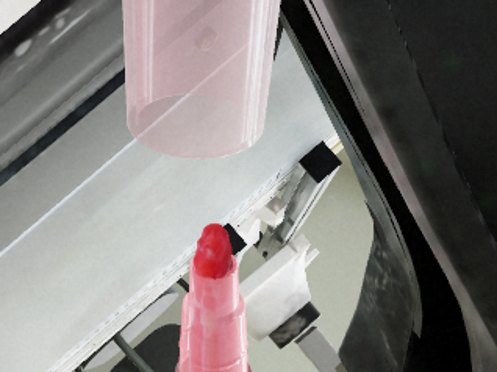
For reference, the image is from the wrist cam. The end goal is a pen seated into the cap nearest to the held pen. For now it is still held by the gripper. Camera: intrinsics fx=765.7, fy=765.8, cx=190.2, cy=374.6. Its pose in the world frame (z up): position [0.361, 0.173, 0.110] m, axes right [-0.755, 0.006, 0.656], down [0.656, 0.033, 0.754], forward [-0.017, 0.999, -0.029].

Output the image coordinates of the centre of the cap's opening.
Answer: (195, 123)

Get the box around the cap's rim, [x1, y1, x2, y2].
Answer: [136, 94, 253, 154]

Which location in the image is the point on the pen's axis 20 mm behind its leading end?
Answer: (214, 343)

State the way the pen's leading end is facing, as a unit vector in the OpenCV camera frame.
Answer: [-0.02, -0.68, -0.74]

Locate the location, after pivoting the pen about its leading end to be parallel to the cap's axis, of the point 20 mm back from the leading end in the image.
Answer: (205, 344)

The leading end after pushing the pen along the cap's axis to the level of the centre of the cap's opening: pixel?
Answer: (226, 73)

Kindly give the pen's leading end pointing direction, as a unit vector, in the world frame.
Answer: [-0.42, -0.76, -0.50]

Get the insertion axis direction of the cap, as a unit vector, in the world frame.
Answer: [-0.46, -0.75, -0.46]

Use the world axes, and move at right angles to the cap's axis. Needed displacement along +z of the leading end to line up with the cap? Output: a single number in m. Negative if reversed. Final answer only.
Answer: 0.004

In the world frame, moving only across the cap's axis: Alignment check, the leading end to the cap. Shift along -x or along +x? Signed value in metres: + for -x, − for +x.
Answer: -0.007

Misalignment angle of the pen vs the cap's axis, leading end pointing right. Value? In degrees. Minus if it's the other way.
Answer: -3

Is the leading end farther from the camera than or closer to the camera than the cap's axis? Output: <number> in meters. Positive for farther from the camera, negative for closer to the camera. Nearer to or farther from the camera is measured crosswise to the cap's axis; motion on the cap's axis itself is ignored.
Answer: 0.010

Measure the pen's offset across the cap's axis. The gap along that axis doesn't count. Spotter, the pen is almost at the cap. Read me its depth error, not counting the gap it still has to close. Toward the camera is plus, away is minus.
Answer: -10 mm
